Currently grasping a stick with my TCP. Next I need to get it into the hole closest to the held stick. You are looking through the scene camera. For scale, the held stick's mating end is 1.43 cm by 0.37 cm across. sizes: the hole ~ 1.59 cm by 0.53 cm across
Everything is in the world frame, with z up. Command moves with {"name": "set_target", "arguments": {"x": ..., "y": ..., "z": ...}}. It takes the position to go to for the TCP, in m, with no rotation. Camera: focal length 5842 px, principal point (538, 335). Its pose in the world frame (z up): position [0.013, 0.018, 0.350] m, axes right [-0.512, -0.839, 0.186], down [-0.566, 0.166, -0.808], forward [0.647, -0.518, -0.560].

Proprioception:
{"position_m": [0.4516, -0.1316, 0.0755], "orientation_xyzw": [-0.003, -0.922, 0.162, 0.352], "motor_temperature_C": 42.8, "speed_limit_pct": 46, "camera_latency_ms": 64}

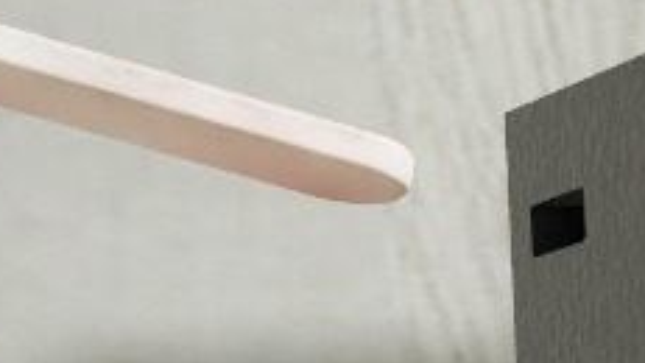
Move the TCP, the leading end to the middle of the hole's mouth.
{"name": "set_target", "arguments": {"x": 0.4472, "y": -0.1480, "z": 0.0705}}
